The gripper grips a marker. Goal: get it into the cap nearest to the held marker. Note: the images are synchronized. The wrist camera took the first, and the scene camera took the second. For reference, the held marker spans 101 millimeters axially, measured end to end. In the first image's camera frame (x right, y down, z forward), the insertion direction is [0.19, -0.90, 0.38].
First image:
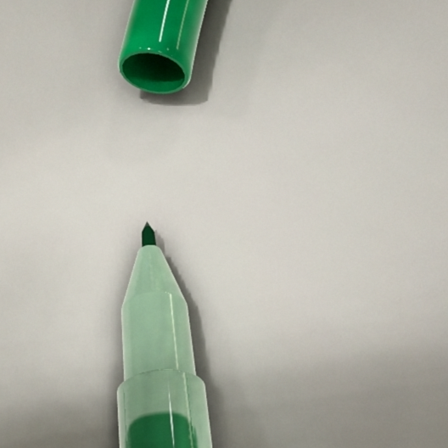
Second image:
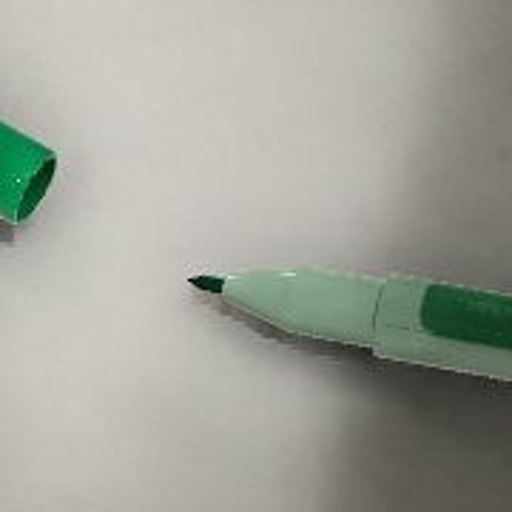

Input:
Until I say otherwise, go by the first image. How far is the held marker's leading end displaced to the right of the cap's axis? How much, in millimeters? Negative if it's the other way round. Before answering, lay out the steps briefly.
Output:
Leading end at (147, 221), cap at (153, 72)
Gap along the axis ≈ 20.9 mm
Pushed straight in, it lands at (173, 92)
Its miss has a component of 24.3 px to the right
Scale that way ≈ 6.98 px/mm
Offset = 24.3 / 6.98 = 3.5 mm
Answer: 3.5

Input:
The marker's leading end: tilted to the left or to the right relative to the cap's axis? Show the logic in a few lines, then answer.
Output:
Leading end at (147, 221)
20 mm back along its center line: (157, 352)
If it were straight, that would be at (117, 363)
The difference has a component of 36.1 px to the right
At about 8.1 px/mm, that's 36.1 / 8.1 = 4.5 mm
Its tail end leans asin(4.5 / 20) = 13° that way, so its leading end points to the left
Answer: Left

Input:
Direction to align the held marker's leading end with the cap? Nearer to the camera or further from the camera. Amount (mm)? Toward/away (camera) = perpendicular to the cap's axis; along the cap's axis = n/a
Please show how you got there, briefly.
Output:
The first image: leading end at (147, 221), cap at (153, 72)
The second image: leading end at (185, 279), cap at (35, 189)
Let g be the gap along the axis, d the offset away from the first image's camera, and s the offset to the right in the first image
s ≈ 3.5 mm
In the first image it looks 19.3 mm out along the axis: 0.82 g + 0.57 d - 0.01 s = 19.3
In the second image it looks 0.4 mm across the axis (down is positive): 0.74 d - 0.68 s = 0.4
Solving: g = 21.0 mm, d = 3.8 mm
Answer: 3.8 mm nearer

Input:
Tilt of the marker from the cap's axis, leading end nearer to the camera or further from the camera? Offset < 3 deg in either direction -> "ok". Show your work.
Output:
If it were straight, the marker would be seen about 66° from end-on
It's seen about 52° from end-on
Its tail end leans 66 - 52 = 14° nearer to the camera, so its leading end points further from the camera
Answer: Further

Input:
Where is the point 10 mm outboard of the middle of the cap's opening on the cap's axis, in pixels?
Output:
(139, 133)

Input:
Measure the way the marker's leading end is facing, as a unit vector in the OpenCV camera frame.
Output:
[-0.06, -0.81, 0.59]

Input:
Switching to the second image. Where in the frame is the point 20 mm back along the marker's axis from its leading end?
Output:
(343, 307)

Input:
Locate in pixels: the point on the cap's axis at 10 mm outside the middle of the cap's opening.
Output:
(104, 228)

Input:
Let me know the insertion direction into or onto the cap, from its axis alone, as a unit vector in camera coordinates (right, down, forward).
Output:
[-0.83, -0.48, 0.30]

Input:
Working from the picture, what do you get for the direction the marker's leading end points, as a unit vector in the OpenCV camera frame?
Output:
[-0.95, -0.16, 0.29]

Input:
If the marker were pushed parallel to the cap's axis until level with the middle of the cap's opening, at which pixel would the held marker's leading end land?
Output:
(43, 197)

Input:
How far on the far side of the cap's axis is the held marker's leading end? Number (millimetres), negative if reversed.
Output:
5.1

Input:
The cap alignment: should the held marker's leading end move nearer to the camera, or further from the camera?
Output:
Nearer

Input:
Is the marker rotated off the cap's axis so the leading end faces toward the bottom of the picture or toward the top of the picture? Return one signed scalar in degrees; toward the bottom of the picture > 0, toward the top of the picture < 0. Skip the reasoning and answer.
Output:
20

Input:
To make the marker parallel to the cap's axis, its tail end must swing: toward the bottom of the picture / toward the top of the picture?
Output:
Down
